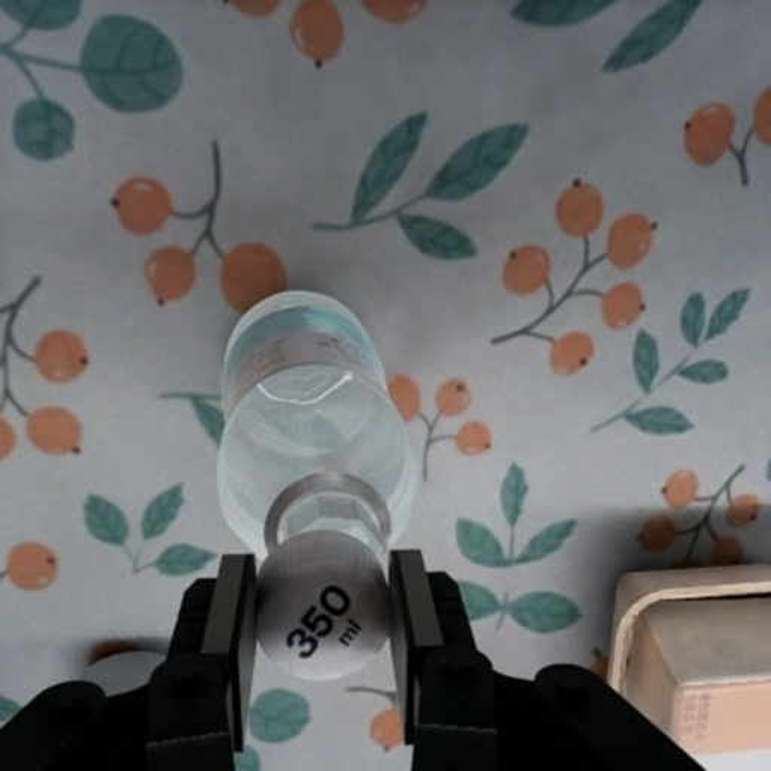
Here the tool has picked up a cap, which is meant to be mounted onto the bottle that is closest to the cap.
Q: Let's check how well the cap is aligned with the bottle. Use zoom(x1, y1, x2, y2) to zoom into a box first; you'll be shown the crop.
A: zoom(180, 430, 440, 690)
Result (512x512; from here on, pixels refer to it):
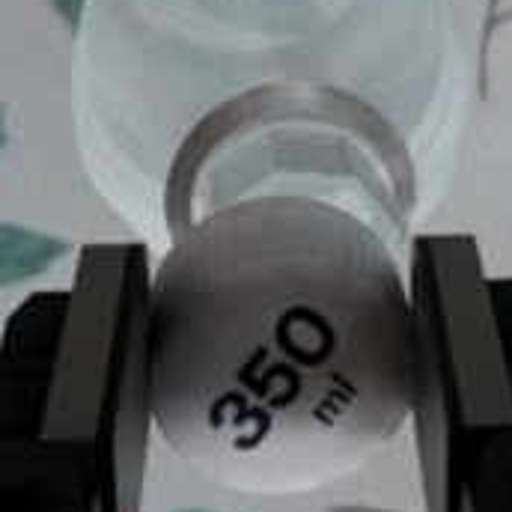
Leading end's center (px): [276, 311]
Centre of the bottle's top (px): [301, 257]
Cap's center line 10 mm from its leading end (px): [282, 358]
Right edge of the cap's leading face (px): [402, 290]
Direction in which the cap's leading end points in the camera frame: [-0.14, -0.29, 0.95]
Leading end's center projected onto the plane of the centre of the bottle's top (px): [270, 265]
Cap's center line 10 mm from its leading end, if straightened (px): [282, 362]
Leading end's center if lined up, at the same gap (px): [308, 304]
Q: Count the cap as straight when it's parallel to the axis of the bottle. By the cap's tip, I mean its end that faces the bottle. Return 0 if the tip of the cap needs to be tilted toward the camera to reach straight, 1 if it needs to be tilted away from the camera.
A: 0
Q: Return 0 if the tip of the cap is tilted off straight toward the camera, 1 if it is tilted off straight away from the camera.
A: 1
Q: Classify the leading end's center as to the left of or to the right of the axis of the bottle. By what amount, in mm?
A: 4 mm left
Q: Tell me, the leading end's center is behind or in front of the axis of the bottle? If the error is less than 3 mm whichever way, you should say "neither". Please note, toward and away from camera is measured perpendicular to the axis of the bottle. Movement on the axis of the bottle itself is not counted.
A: neither
